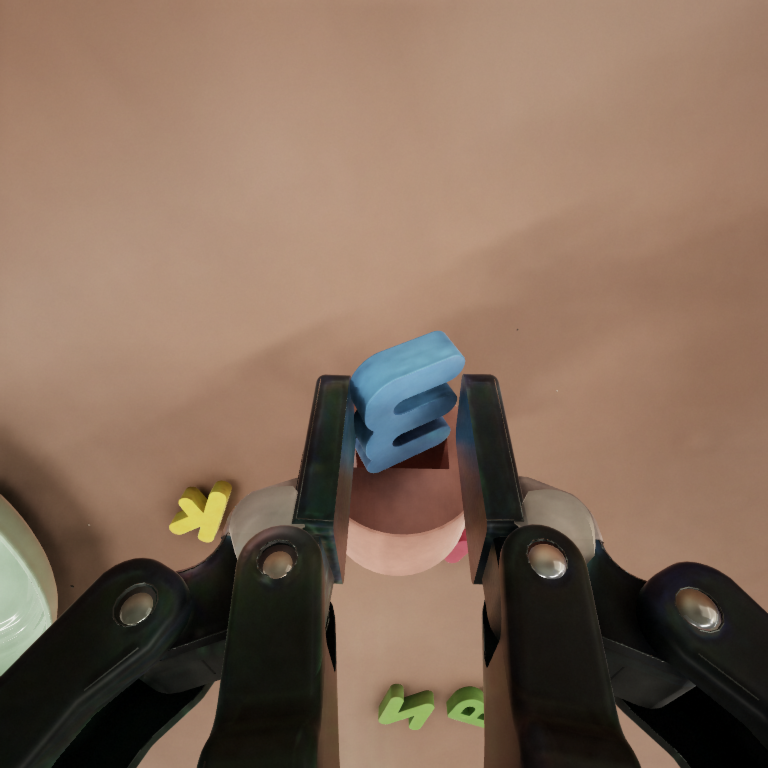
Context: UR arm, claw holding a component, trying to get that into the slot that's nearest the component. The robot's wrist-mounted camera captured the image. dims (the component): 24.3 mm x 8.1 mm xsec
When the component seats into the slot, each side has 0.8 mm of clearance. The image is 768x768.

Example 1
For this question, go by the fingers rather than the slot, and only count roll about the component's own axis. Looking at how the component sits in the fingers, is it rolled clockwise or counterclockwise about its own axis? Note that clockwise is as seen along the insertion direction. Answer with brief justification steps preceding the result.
Across its leading end, its midline runs from (364, 463) to (436, 431)
Square in the fingers, that would run from (360, 446) to (441, 447)
So it's rolled about 27° counterclockwise
Answer: counterclockwise
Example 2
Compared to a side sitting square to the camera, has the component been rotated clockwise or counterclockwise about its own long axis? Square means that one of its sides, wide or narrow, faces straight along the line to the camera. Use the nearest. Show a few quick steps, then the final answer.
Across its leading end, its midline runs from (364, 463) to (436, 431)
Square to the camera, that would run from (360, 443) to (442, 450)
So it's rolled about 32° counterclockwise
Answer: counterclockwise
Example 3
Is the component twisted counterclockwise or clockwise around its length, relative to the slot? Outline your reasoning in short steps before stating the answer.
Across its leading end, its midline runs from (364, 463) to (436, 431)
Matched to the slot, that would run from (360, 446) to (441, 447)
So it's rolled about 28° counterclockwise
Answer: counterclockwise
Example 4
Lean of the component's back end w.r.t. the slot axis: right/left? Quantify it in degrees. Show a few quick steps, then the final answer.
Leading end at (401, 447)
30 mm back along its center line: (406, 376)
If it were straight, that would be at (406, 377)
The difference has a component of 0.1 px right
At about 4.67 px/mm, that's 0.1 / 4.67 = 0.0 mm
Its back end leans asin(0.0 / 30) = 0° that way
Answer: 0 degrees
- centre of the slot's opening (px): (400, 452)
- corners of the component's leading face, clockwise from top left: (357, 451), (428, 420), (444, 443), (371, 476)
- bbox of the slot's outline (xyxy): [352, 435, 449, 469]
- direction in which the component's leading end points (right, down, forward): [-0.01, 0.61, 0.79]
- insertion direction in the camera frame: [-0.01, 0.61, 0.80]
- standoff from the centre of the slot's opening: 3.8 mm
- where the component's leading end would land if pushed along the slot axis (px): (400, 454)
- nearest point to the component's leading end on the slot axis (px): (401, 445)
